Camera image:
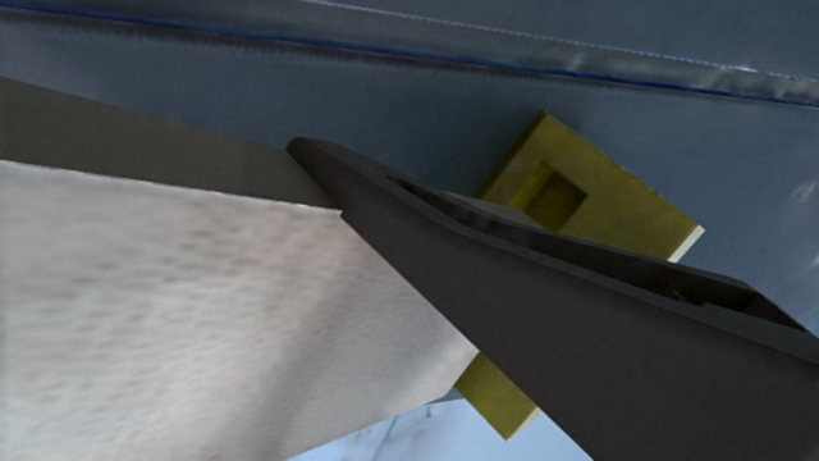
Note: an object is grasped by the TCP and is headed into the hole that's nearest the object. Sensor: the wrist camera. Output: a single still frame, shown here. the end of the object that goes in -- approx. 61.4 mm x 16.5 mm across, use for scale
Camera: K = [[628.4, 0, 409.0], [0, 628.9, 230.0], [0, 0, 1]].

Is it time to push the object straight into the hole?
No. Twist the object 2 degrees clockwise, as seen from its back end. Move the object 15 mm up in the image and 5 mm toward the camera. Then guide it straight in.
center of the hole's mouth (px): [502, 255]
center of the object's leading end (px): [482, 304]
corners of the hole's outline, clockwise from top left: [542, 159], [588, 194], [463, 347], [425, 309]
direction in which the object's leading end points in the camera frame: [0.48, 0.06, 0.87]
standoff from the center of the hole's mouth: 7 mm
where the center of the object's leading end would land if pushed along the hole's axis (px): [490, 303]
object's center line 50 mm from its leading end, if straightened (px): [405, 315]
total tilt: 1 degree
